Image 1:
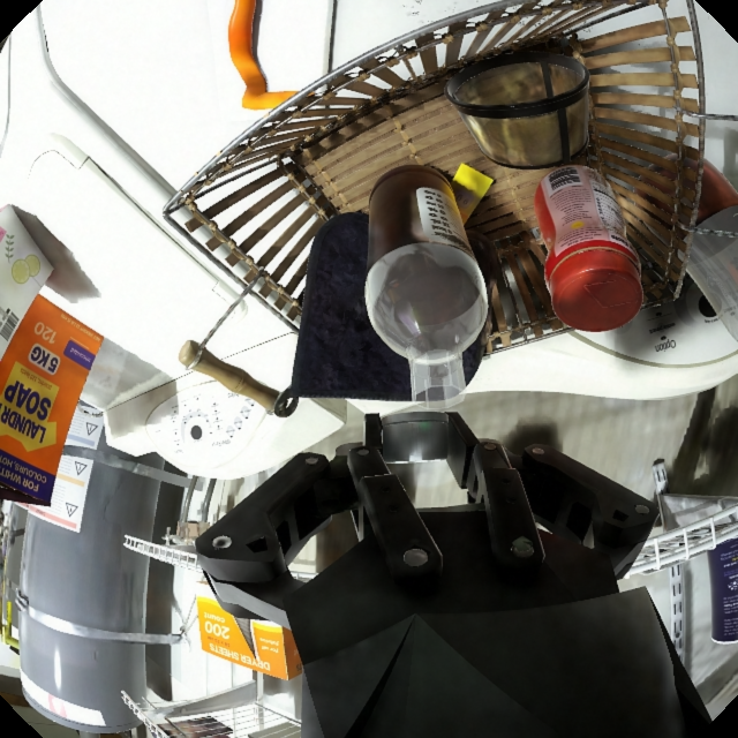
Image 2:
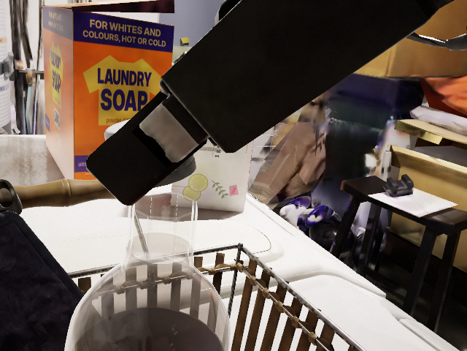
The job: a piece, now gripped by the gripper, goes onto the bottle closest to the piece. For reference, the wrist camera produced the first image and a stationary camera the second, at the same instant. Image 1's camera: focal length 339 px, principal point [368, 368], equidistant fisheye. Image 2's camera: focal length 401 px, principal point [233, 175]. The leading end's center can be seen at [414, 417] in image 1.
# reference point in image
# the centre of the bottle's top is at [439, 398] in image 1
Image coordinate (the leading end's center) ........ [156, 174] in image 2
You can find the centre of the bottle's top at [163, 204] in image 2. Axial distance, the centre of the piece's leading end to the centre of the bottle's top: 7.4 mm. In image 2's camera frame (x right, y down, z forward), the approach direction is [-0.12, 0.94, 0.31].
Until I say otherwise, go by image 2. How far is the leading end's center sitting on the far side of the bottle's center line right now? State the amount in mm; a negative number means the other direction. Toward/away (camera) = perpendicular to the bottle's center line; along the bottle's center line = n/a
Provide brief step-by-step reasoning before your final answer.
Image 2: leading end at [156, 174], bottle at [163, 204]
Image 1: leading end at [414, 417], bottle at [439, 398]
Let g be the gap along the axis, d the offset away from image 2's camera, and s the offset to the right in image 2
s ≈ -3.6 mm
In image 2 it looks 11.5 mm out along the axis: 0.92 g + 0.39 d + 0.01 s = 11.5
In image 1 it looks -12.2 mm across the axis (right is positive): -0.99 d + 0.1 s = -12.2
Solving: g = 7.5 mm, d = 12.0 mm
=> 12.0
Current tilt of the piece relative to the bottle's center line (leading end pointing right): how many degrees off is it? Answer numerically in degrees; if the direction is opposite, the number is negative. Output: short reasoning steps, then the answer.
Leading end at [156, 174]
10 mm back along its center line: [150, 149]
If it were straight, that would be at [157, 149]
The difference has a component of 6.7 px left
At about 2.65 px/mm, that's 6.7 / 2.65 = 2.5 mm
Its back end leans asin(2.5 / 10) = 14° that way, so its leading end points right
=> 14
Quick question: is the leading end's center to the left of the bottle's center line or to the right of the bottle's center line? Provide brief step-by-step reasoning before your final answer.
Leading end at [156, 174], bottle at [163, 204]
Gap along the axis ≈ 7.4 mm
Pushed straight on, it lands at [154, 191]
Its miss has a component of 9.5 px left
Scale that way ≈ 2.64 px/mm
Offset = 9.5 / 2.64 = 3.6 mm
=> left
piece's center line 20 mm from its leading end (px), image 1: [416, 460]
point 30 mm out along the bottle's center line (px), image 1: [444, 460]
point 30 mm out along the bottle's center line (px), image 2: [169, 124]
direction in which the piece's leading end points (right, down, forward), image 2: [0.13, 0.93, 0.35]
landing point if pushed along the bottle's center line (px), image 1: [413, 403]
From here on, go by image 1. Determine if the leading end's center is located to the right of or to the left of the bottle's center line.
left
